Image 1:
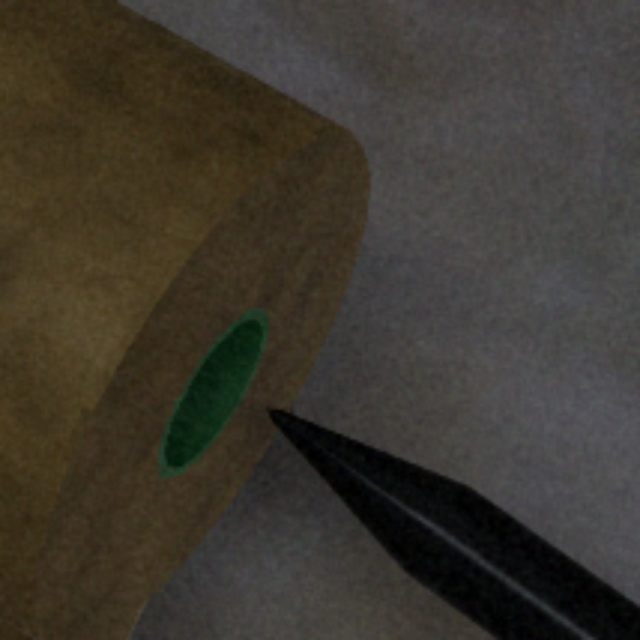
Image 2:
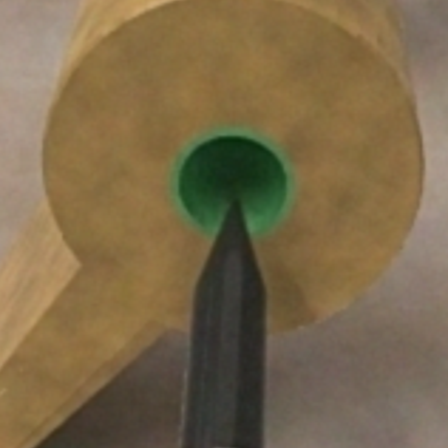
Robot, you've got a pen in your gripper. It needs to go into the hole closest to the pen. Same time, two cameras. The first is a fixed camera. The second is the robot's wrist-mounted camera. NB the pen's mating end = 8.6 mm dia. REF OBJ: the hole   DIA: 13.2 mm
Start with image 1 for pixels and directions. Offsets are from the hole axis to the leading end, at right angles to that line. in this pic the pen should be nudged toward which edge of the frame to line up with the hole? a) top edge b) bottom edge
b
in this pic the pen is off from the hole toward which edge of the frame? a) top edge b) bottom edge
a
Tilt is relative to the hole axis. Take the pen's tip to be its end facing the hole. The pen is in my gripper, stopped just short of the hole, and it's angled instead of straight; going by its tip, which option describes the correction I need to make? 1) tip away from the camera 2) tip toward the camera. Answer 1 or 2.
1
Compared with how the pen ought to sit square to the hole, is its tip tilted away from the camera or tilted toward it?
Toward it
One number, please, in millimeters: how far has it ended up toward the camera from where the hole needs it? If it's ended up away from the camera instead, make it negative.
+1.2 mm
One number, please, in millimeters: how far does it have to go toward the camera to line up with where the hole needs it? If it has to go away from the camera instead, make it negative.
-1.2 mm
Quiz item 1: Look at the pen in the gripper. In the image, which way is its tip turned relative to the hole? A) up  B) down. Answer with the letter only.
A
